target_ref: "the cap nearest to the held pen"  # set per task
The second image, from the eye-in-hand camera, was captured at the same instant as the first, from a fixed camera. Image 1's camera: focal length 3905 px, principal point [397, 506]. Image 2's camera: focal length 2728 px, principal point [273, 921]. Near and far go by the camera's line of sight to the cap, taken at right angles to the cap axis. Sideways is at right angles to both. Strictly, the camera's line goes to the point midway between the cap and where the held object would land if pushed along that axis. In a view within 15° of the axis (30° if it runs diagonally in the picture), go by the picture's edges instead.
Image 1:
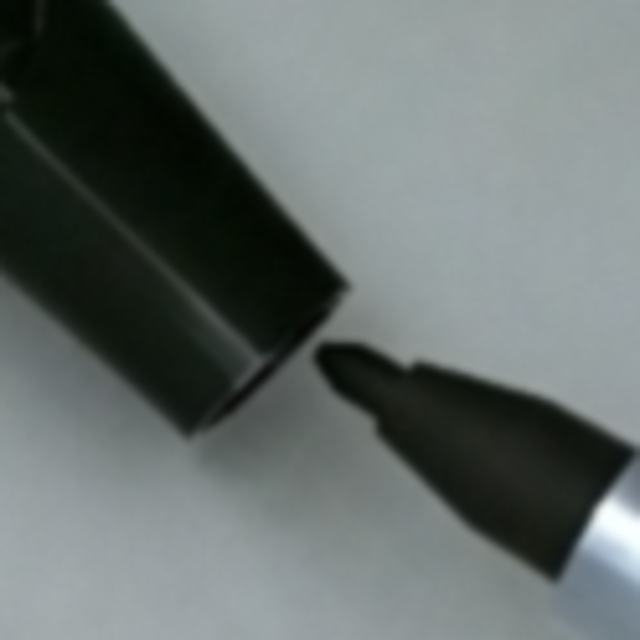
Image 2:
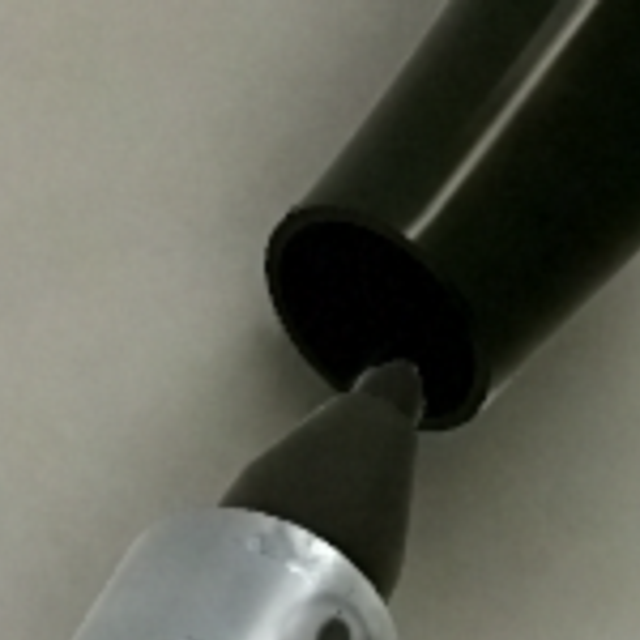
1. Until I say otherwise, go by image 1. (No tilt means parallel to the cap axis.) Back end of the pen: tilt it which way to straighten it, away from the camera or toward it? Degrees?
Away from the camera, 11°
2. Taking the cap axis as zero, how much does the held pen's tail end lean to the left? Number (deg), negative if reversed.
-14
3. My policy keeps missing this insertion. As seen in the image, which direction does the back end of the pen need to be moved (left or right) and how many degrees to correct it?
Left, 14 degrees
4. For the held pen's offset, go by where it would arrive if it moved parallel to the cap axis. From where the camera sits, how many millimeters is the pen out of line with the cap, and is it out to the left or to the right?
3.0 mm, to the right
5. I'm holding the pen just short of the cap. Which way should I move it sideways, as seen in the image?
Left.
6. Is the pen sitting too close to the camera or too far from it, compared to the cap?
Too far
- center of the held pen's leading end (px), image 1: [315, 348]
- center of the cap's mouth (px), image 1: [270, 364]
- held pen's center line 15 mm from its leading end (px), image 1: [500, 458]
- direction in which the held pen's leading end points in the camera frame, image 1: [-0.84, -0.51, 0.20]
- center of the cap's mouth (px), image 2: [376, 321]
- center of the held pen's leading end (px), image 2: [406, 368]
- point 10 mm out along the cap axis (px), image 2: [274, 430]
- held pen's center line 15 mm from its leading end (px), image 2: [316, 527]
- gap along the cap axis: 1.2 mm
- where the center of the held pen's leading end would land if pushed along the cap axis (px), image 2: [419, 354]
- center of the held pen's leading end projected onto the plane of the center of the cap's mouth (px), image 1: [302, 335]
